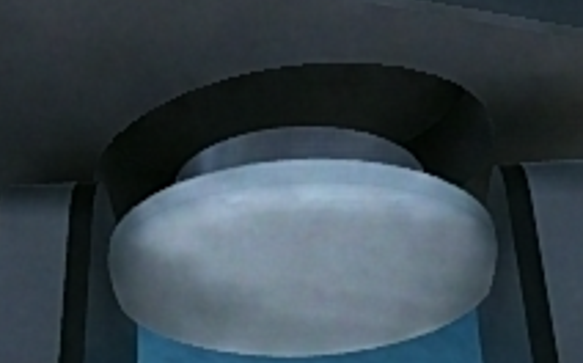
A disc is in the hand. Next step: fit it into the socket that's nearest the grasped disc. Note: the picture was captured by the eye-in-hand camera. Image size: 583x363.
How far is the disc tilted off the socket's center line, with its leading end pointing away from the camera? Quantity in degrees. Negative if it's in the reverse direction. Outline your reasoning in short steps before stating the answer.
If it were straight, the disc would be seen about 64° from end-on
It's seen about 63° from end-on
Its tail end leans 64 - 63 = 1° closer to the camera, so its leading end points farther from the camera
So: 1
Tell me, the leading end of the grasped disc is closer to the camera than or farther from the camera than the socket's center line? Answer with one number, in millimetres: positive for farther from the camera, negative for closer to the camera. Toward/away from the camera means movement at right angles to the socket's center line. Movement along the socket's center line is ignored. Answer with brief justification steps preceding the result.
Leading end at (298, 188), socket at (294, 169)
Gap along the axis ≈ 1.7 mm
Pushed straight in, it lands at (296, 169)
Its miss has a component of 0.4 px farther from the camera
Scale that way ≈ 5.75 px/mm
Offset = 0.4 / 5.75 = 0.1 mm
So: 0.1
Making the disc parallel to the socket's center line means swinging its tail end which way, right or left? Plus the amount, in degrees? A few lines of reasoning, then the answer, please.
Leading end at (298, 188)
10 mm back along its center line: (304, 310)
If it were straight, that would be at (317, 310)
The difference has a component of 12.4 px left
At about 13.62 px/mm, that's 12.4 / 13.62 = 0.9 mm
Its tail end leans asin(0.9 / 10) = 5° that way, so its leading end points right
So: right, 5°
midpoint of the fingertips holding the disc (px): (304, 310)
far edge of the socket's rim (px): (306, 246)
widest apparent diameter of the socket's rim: 402 px
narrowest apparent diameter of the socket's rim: 181 px
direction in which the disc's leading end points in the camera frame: [-0.03, -0.90, 0.44]
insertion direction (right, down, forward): [-0.12, -0.90, 0.42]
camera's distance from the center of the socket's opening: 10.2 cm
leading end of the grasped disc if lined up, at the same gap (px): (297, 188)
